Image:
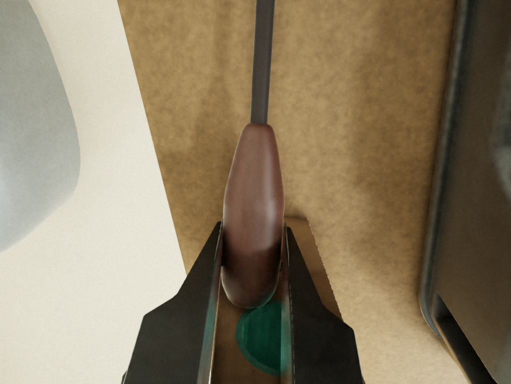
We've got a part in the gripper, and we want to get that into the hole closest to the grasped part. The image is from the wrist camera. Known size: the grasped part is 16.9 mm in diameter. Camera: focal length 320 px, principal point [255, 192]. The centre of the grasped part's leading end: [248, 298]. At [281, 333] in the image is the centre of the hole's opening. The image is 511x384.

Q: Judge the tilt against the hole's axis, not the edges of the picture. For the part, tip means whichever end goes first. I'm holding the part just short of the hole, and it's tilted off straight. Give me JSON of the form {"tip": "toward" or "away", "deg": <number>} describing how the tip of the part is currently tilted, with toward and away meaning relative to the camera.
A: {"tip": "toward", "deg": 12}
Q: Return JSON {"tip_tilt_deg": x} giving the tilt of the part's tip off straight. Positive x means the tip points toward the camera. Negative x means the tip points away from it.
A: {"tip_tilt_deg": 12}
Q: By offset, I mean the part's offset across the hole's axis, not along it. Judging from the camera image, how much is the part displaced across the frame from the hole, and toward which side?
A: 10.4 mm toward the left
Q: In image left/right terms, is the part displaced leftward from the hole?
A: Yes
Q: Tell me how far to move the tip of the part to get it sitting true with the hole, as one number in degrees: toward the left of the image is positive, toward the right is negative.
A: 2°
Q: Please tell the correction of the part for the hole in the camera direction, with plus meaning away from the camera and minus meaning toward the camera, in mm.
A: -9.0 mm
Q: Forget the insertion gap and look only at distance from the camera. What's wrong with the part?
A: Too far from the camera.
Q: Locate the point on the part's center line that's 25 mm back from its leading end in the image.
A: [253, 220]
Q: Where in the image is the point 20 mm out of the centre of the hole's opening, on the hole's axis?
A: [289, 277]
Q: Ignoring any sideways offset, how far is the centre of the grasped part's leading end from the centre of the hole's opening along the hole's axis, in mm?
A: 2.2 mm
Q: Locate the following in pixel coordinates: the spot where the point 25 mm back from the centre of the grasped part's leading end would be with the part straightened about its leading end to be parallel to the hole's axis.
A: [253, 228]
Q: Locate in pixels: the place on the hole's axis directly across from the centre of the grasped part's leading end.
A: [281, 327]
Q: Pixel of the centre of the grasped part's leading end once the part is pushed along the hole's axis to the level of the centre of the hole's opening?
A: [248, 304]
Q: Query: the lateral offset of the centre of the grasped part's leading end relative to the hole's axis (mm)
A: 13.8
